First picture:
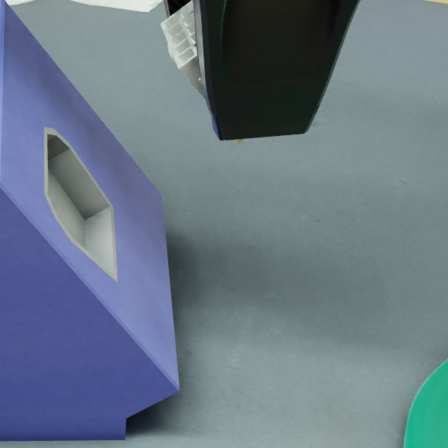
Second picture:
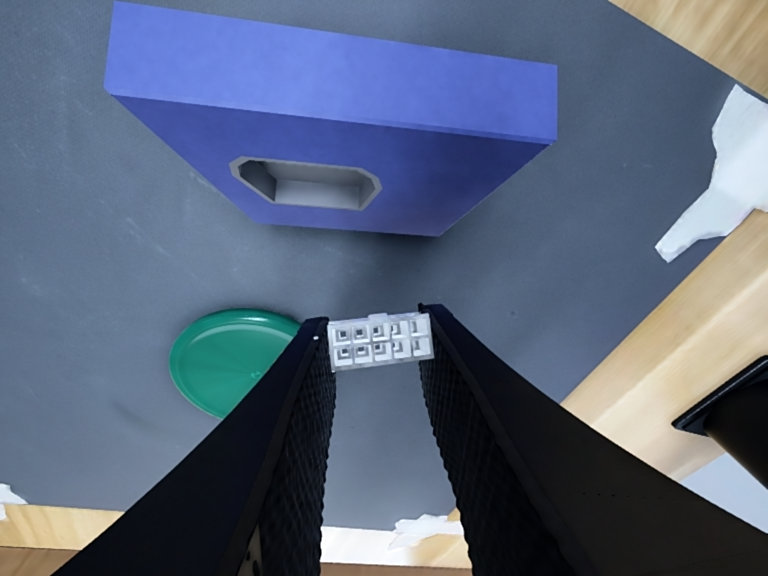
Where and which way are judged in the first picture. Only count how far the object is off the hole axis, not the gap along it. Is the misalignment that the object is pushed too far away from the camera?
Yes
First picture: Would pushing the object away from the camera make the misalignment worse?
Yes
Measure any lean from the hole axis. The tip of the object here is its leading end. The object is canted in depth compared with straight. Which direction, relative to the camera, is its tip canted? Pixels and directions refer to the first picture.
Toward the camera
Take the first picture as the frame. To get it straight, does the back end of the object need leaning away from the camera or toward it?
Toward the camera
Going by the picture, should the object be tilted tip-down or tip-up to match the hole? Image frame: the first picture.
tip-up
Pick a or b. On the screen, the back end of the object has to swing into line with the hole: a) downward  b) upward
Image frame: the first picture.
a
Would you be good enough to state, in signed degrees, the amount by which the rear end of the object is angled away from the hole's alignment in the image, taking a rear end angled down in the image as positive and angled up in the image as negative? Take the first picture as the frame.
-7°
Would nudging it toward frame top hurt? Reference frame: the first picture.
Yes
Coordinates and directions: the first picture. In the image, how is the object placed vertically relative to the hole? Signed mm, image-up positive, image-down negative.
+10 mm
